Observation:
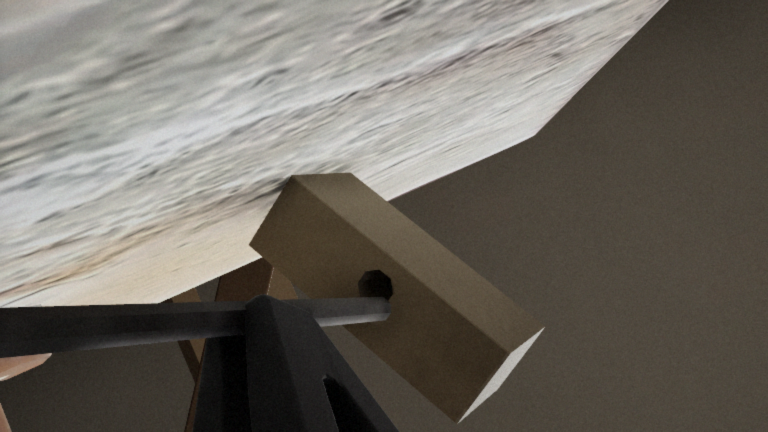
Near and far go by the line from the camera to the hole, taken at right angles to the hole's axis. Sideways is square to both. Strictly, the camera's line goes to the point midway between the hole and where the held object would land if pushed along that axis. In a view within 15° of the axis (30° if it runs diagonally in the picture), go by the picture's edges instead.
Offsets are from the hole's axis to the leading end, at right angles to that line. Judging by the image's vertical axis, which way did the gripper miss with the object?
Down

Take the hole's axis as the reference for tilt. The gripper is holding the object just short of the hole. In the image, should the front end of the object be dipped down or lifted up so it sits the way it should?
up

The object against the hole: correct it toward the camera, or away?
away

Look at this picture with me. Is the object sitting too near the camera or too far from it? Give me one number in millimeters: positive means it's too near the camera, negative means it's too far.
+5 mm

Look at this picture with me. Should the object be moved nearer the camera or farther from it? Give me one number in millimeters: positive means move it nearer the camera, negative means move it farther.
-5 mm

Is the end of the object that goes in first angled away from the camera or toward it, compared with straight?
away

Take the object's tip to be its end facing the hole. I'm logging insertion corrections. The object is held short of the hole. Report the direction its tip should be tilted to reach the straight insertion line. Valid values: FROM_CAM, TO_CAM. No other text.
TO_CAM

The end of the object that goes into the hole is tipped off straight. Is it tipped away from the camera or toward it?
away
